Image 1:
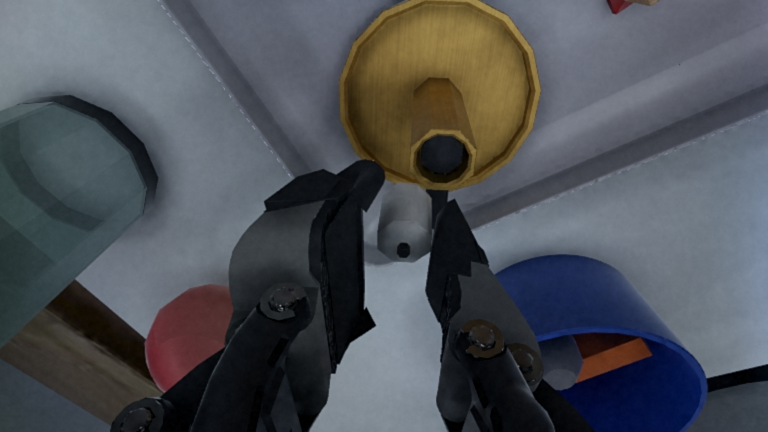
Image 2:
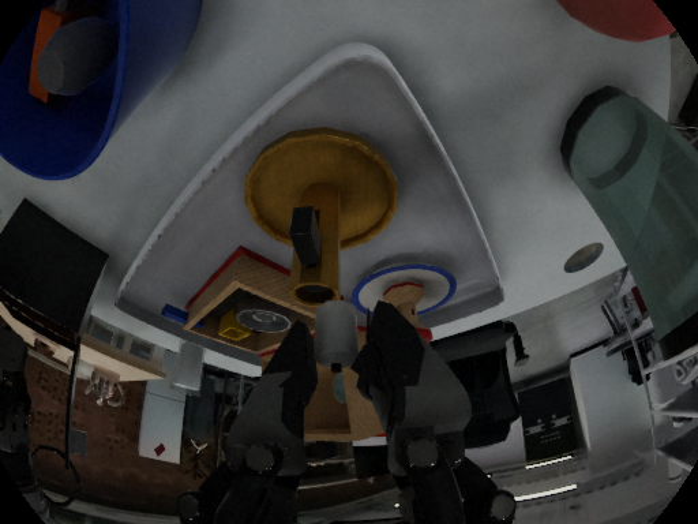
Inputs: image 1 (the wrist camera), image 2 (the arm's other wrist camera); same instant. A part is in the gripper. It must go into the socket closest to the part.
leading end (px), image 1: (406, 200)
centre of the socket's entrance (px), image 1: (442, 161)
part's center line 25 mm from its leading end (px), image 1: (403, 249)
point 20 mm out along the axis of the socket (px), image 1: (445, 188)
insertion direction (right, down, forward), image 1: [0.08, -0.53, 0.84]
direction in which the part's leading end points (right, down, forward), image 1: [0.08, -0.60, 0.79]
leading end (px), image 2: (336, 309)
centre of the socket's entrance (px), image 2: (314, 296)
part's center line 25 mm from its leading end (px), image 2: (336, 366)
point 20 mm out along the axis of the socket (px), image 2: (313, 336)
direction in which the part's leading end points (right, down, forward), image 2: [-0.02, -0.76, 0.65]
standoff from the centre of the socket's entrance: 12 mm
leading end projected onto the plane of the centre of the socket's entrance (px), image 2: (336, 284)
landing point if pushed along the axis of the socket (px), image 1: (407, 183)
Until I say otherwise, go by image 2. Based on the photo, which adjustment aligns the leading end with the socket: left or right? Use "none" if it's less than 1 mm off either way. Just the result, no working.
left
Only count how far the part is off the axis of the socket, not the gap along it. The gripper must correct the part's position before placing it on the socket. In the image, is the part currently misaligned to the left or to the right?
To the right
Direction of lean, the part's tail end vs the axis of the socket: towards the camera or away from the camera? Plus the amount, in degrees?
towards, 5°
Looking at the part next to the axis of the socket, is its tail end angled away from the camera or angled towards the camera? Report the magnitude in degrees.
towards, 5°
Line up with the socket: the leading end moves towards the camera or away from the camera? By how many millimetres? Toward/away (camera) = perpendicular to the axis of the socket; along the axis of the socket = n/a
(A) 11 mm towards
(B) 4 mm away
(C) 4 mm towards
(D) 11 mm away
D
